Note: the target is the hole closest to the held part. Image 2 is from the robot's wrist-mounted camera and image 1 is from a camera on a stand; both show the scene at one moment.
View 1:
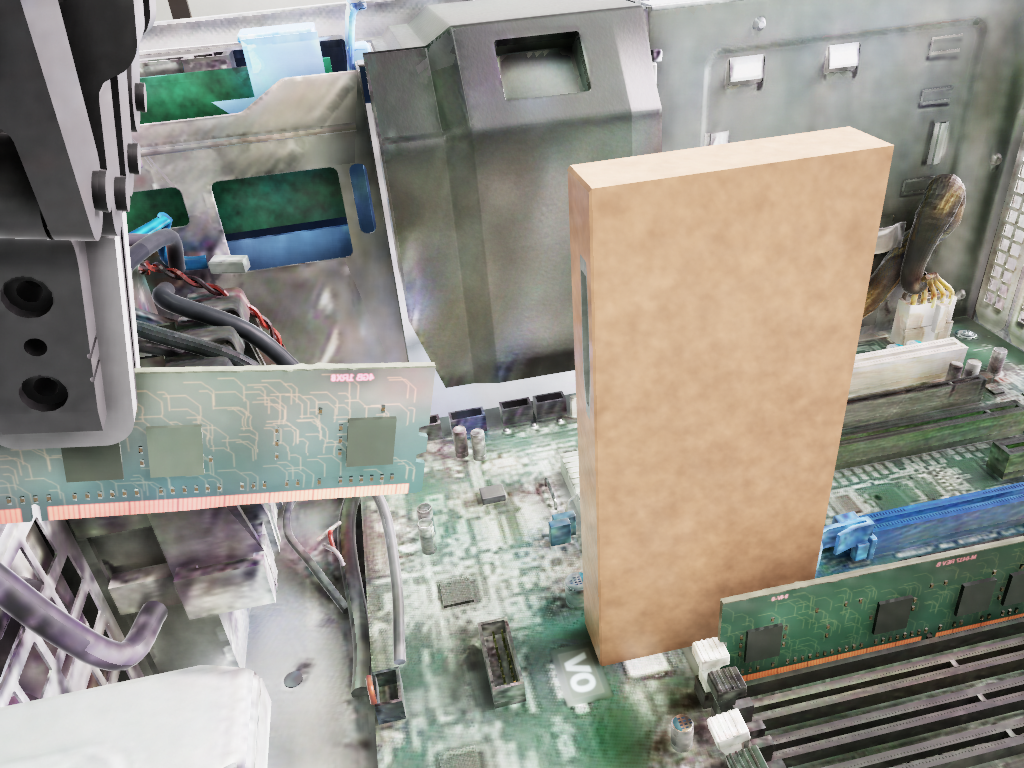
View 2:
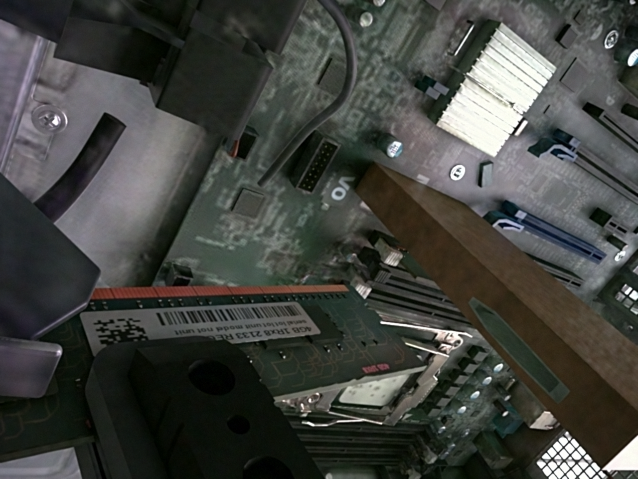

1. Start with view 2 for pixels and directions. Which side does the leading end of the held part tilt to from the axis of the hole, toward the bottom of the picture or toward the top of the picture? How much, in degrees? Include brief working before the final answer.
Leading end at (385, 324)
50 mm back along its center line: (212, 342)
If it were straight, that would be at (204, 284)
The difference has a component of 53.6 px toward the bottom of the picture
At about 5.25 px/mm, that's 53.6 / 5.25 = 10.2 mm
Its back end leans asin(10.2 / 50) = 12° that way, so its leading end points toward the top of the picture
=> 12° up

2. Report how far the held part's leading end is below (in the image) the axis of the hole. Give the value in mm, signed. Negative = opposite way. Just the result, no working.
2.5

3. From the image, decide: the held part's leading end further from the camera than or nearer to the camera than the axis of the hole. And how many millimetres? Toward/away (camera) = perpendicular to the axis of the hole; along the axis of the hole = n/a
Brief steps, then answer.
View 2: leading end at (385, 324), hole at (512, 343)
View 1: leading end at (427, 430), hole at (585, 342)
Let g be the gap along the axis, d the offset away from view 2's camera, and s the offset downward in view 2
s ≈ 2.5 mm
In view 2 it looks 30.3 mm out along the axis: 0.55 g + 0.84 d - 0.01 s = 30.3
In view 1 it looks 34.6 mm out along the axis: 0.97 g - 0.01 d - 0.23 s = 34.6
Solving: g = 36.4 mm, d = 12.3 mm
=> 12.3 mm further

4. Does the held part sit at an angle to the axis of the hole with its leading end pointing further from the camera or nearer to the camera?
further
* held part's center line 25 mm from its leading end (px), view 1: (301, 436)
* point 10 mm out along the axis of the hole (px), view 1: (540, 350)
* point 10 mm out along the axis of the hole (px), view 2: (490, 338)
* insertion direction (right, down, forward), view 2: [0.80, 0.25, 0.55]
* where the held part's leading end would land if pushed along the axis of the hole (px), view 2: (473, 343)
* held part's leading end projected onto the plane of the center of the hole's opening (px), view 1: (598, 399)

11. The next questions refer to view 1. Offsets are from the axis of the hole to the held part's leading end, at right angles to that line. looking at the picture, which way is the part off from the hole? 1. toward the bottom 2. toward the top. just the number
1
